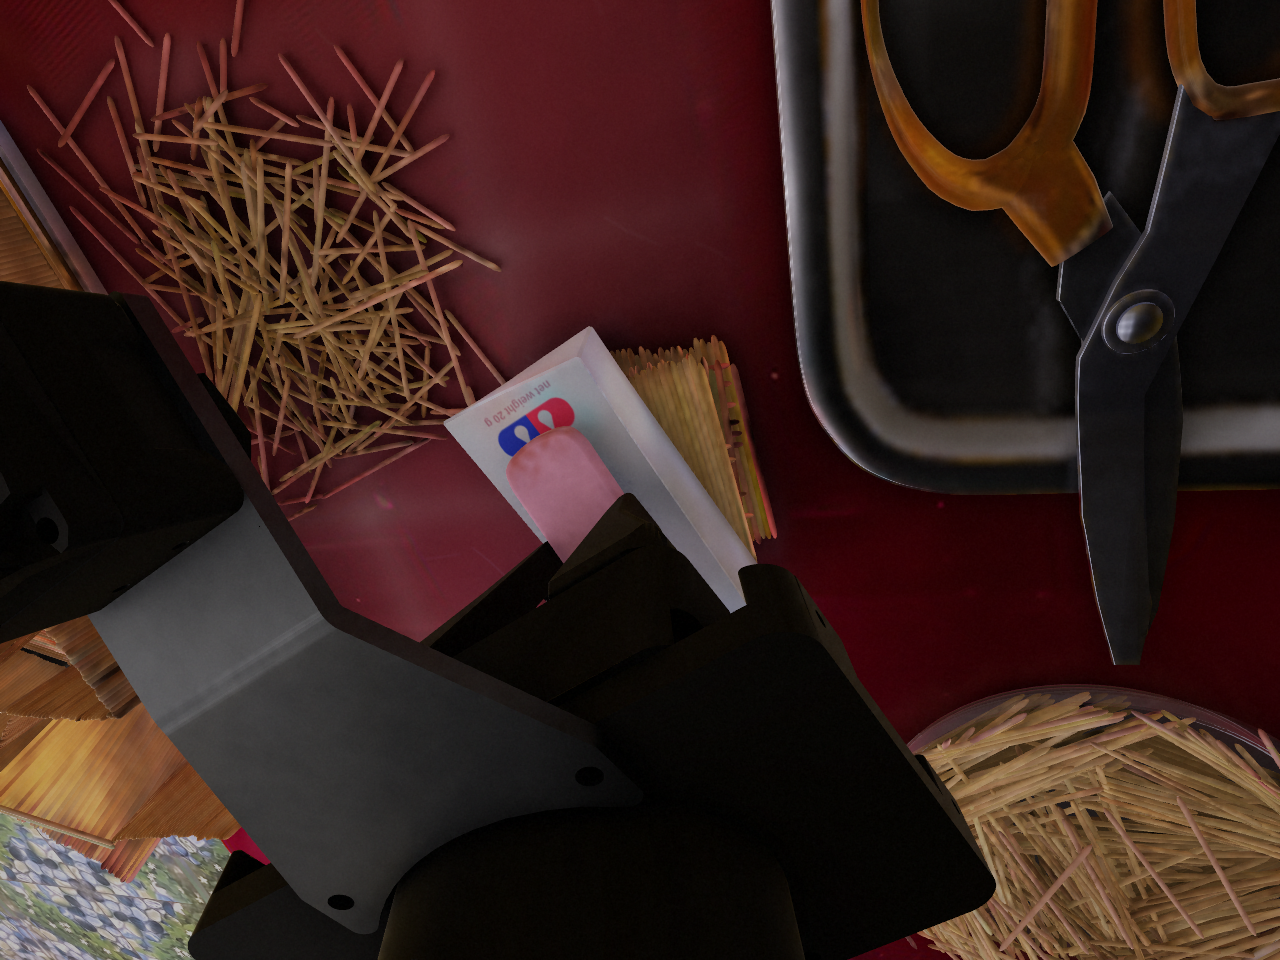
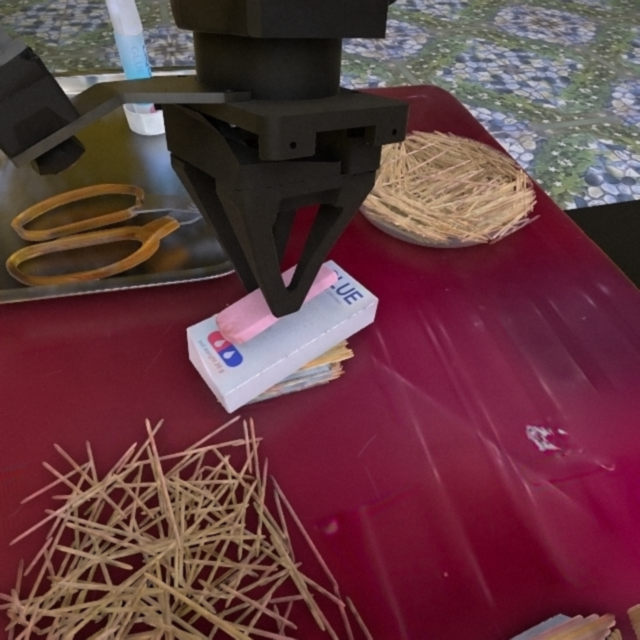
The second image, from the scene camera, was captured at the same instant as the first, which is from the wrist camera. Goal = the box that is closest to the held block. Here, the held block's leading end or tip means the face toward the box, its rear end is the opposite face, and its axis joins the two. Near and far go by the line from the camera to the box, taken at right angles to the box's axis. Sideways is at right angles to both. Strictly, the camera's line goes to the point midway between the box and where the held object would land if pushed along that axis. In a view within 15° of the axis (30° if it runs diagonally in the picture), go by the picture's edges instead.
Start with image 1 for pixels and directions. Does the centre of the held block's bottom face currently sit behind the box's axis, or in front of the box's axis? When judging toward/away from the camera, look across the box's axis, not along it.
In front

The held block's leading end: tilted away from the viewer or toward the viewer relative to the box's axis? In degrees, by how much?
15 degrees away

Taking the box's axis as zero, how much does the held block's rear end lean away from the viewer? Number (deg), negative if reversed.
-15

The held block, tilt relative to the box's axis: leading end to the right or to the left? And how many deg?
0 degrees
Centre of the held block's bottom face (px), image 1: (605, 538)
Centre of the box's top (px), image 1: (613, 527)
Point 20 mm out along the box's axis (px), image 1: (591, 566)
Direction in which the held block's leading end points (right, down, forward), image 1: [0.13, -0.25, 0.96]
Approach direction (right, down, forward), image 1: [0.25, -0.45, 0.86]
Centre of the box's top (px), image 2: (281, 316)
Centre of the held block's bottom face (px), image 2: (277, 303)
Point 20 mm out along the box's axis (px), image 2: (280, 291)
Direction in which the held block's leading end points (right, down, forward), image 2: [0.20, 0.71, 0.68]
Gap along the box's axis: 10 mm
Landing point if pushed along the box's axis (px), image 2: (277, 315)
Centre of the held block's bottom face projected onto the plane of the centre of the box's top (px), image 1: (614, 520)
